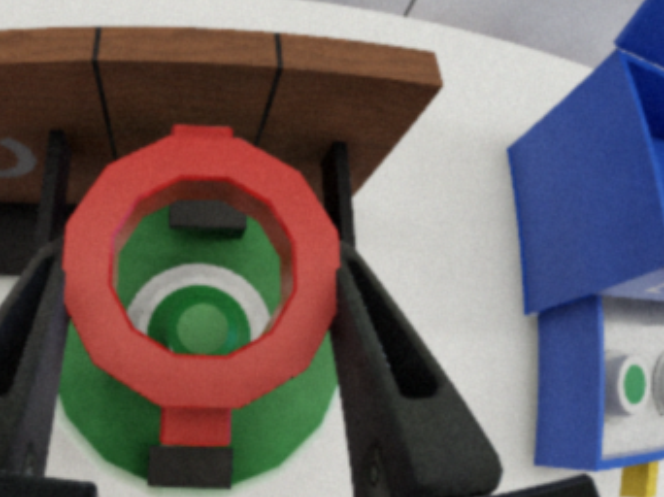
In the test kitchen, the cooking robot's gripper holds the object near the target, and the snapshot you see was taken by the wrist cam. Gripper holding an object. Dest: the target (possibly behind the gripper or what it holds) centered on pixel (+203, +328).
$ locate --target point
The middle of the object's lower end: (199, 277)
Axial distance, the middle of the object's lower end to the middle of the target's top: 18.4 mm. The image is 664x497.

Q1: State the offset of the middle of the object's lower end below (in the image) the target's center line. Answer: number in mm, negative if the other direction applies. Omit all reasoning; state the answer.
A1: -10.1
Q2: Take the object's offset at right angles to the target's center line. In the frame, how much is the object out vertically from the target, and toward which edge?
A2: 10.1 mm, toward the top edge
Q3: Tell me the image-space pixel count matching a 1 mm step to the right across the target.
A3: 3.6
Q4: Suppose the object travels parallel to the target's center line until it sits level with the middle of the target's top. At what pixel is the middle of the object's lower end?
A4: (195, 292)
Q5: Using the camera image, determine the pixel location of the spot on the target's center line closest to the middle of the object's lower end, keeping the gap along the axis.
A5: (208, 318)
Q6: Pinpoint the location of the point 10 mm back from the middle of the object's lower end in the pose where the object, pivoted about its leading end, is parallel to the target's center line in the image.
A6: (202, 267)
